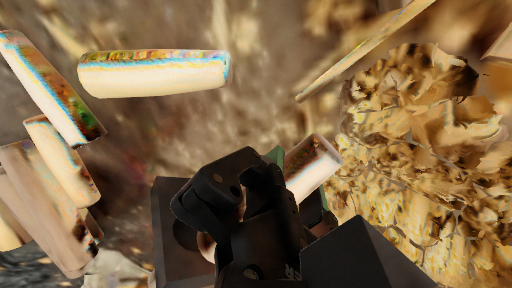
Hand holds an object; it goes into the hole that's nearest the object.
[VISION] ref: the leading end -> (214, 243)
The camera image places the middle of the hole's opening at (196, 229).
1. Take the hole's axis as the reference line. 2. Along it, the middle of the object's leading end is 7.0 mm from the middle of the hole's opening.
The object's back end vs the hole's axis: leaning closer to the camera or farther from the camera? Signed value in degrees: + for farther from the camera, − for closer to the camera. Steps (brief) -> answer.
Leading end at (214, 243)
50 mm back along its center line: (245, 216)
If it were straight, that would be at (235, 213)
The difference has a component of 4.7 px farther from the camera
At about 0.79 px/mm, that's 4.7 / 0.79 = 5.9 mm
Its back end leans asin(5.9 / 50) = 7° that way, so its leading end points closer to the camera
So: 7

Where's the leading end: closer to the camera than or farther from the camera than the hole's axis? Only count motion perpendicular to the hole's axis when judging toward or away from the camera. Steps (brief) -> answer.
Leading end at (214, 243), hole at (196, 229)
Gap along the axis ≈ 7.0 mm
Pushed straight in, it lands at (211, 246)
Its miss has a component of 5.2 px closer to the camera
Scale that way ≈ 0.84 px/mm
Offset = 5.2 / 0.84 = 6.2 mm
So: closer

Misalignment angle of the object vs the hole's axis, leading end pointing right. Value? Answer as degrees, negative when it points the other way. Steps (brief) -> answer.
Leading end at (214, 243)
50 mm back along its center line: (245, 216)
If it were straight, that would be at (235, 213)
The difference has a component of 10.5 px right
At about 1.08 px/mm, that's 10.5 / 1.08 = 9.7 mm
Its back end leans asin(9.7 / 50) = 11° that way, so its leading end points left
So: -11
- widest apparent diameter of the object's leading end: 44 px
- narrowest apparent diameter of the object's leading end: 32 px
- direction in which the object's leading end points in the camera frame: [-0.66, 0.66, 0.35]
